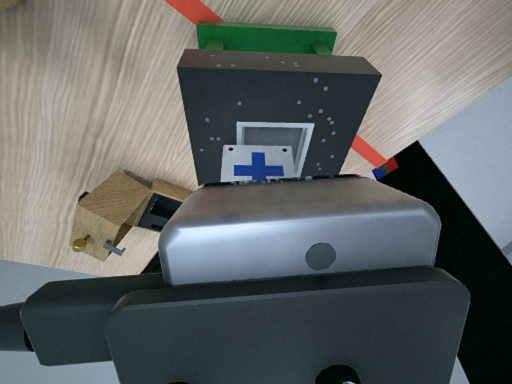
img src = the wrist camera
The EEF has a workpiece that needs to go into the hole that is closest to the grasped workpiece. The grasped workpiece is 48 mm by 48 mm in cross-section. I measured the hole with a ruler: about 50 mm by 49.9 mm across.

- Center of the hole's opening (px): [271, 153]
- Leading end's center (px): [256, 166]
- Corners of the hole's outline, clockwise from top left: [242, 126], [308, 128], [296, 175], [241, 175]
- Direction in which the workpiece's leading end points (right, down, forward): [-0.02, -0.83, 0.56]
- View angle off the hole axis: 39.1 deg
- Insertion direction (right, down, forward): [-0.05, -0.74, 0.67]
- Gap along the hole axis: 14.5 mm
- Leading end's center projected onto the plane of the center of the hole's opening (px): [255, 154]

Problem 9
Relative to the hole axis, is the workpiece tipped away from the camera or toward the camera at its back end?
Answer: Away

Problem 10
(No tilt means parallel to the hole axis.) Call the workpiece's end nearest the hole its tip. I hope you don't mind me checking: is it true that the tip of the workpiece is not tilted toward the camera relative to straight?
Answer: No

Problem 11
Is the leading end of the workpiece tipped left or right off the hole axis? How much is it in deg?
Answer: Right, 2.7 deg

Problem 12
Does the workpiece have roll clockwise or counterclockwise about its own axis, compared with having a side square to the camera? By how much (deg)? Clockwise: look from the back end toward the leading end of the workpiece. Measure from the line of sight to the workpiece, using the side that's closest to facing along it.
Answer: Clockwise, 3.9 deg
